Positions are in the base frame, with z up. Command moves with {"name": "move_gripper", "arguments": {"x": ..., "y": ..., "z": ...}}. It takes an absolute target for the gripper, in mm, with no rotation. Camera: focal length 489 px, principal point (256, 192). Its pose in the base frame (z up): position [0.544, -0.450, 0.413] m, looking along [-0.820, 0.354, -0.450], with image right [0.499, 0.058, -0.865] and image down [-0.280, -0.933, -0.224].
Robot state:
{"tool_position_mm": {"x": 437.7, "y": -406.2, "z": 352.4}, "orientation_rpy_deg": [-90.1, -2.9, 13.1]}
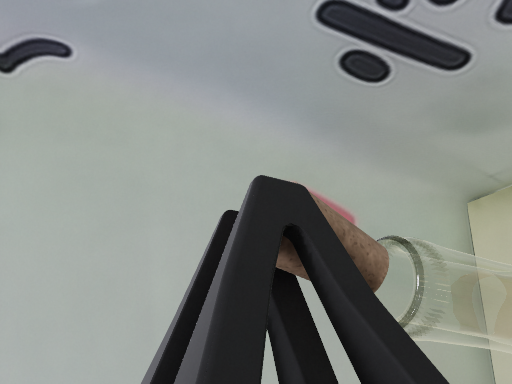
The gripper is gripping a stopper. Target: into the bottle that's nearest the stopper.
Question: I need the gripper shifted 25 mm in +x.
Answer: {"name": "move_gripper", "arguments": {"x": 462.7, "y": -406.2, "z": 352.4}}
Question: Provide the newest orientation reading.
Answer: [-90.1, -2.9, 13.1]
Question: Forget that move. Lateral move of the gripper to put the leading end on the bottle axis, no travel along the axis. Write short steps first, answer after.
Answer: Now at {"x": 437.7, "y": -406.2, "z": 352.4}
Move by {"x": -0.6, "y": -1.7, "z": 0.0}
x: 437.7 - 0.6 = 437.1
y: -406.2 - 1.7 = -407.9
z: 352.4 + 0.0 = 352.4
Answer: {"name": "move_gripper", "arguments": {"x": 437.1, "y": -407.9, "z": 352.4}}
